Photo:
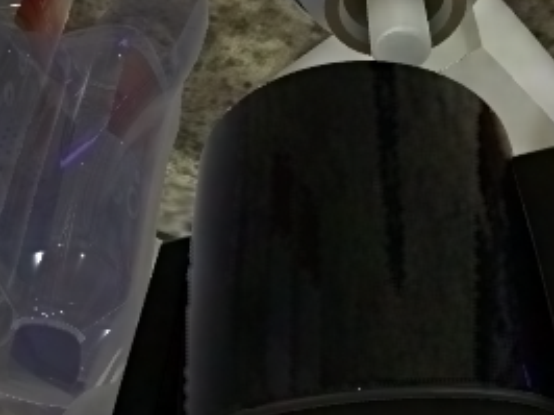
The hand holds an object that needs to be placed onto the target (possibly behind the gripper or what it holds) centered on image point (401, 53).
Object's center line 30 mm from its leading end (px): (370, 349)

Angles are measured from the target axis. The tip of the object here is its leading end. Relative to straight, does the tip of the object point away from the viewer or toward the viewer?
away

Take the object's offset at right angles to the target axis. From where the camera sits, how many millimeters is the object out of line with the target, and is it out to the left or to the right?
9.9 mm, to the left

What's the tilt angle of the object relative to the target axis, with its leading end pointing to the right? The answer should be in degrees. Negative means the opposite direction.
-2
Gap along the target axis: 30.6 mm
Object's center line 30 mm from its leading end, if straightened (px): (364, 358)
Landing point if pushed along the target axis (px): (350, 55)
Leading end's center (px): (356, 184)
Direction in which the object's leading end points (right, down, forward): [-0.06, -0.77, 0.64]
